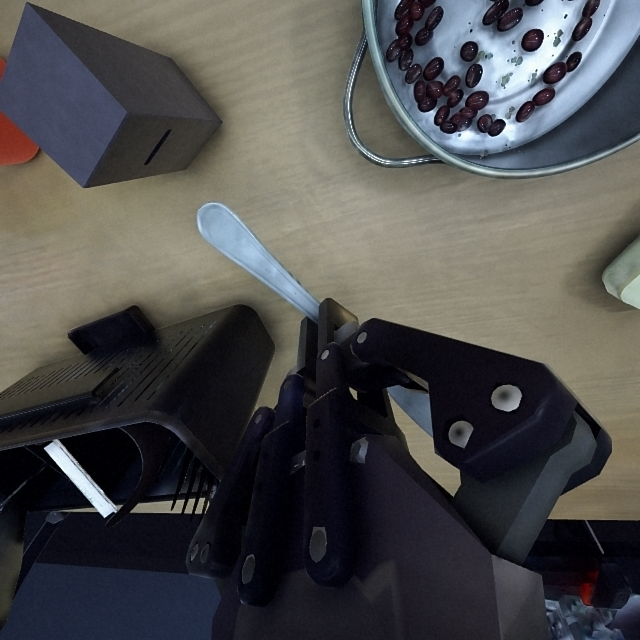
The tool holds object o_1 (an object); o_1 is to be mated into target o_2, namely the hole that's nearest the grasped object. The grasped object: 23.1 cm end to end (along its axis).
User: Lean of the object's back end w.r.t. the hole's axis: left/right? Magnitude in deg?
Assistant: right, 6°

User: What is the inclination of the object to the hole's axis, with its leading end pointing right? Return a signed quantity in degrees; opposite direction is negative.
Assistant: -6

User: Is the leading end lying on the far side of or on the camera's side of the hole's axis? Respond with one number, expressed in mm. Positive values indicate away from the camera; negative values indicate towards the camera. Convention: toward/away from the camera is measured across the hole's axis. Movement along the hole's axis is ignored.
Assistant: -6.3

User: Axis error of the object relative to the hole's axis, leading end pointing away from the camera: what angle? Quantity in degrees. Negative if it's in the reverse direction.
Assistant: 8

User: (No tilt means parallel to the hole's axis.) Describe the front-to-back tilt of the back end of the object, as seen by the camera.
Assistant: Leaning toward the camera
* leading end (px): (199, 209)
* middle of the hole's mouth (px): (157, 147)
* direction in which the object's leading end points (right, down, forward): [-0.73, -0.65, -0.20]

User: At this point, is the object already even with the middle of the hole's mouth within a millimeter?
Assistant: no
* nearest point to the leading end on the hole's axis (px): (209, 204)
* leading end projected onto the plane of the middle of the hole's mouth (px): (144, 150)
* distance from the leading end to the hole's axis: 7.8 mm
